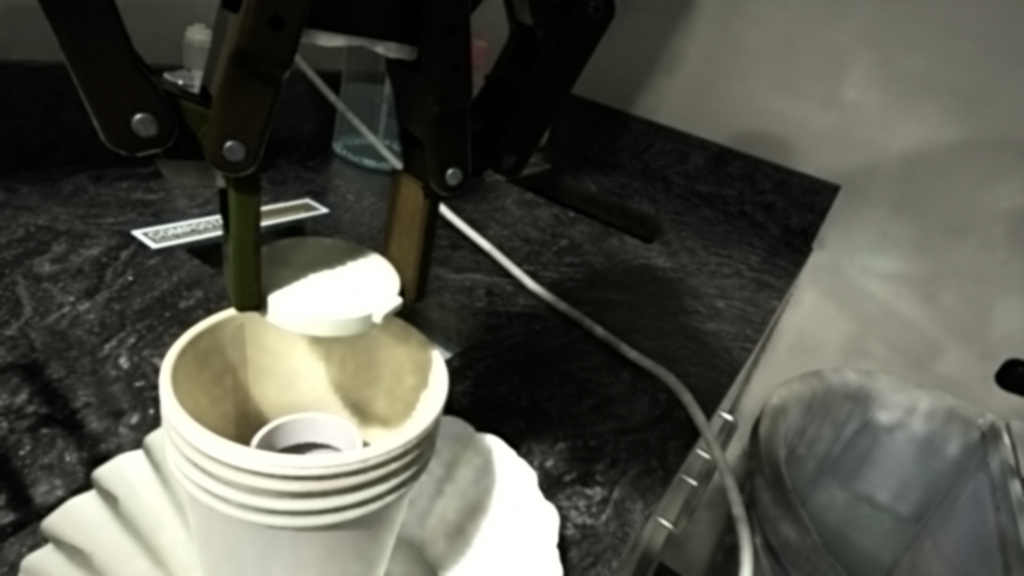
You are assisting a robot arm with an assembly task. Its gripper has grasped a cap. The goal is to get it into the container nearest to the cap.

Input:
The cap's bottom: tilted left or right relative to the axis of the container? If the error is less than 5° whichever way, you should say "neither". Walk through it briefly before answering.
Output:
Bottom at (323, 293)
10 mm back along its center line: (327, 264)
If it were straight, that would be at (327, 263)
The difference has a component of 0.9 px right
At about 3.59 px/mm, that's 0.9 / 3.59 = 0.3 mm
Its tail end leans asin(0.3 / 10) = 2° that way, so its bottom points left
Final answer: neither
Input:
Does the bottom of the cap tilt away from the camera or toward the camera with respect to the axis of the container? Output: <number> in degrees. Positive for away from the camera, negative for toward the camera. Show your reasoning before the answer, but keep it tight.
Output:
If it were straight, the cap would be seen about 60° from end-on
It's seen about 57° from end-on
Its tail end leans 60 - 57 = 3° toward the camera, so its bottom points away from the camera
Final answer: 3
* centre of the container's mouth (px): (315, 365)
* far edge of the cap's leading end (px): (327, 257)
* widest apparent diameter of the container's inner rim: 266 px
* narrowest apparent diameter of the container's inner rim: 154 px
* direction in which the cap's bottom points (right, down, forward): [-0.27, 0.83, 0.48]
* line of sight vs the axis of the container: 53°
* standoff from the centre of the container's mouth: 26.3 mm
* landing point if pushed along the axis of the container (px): (316, 364)
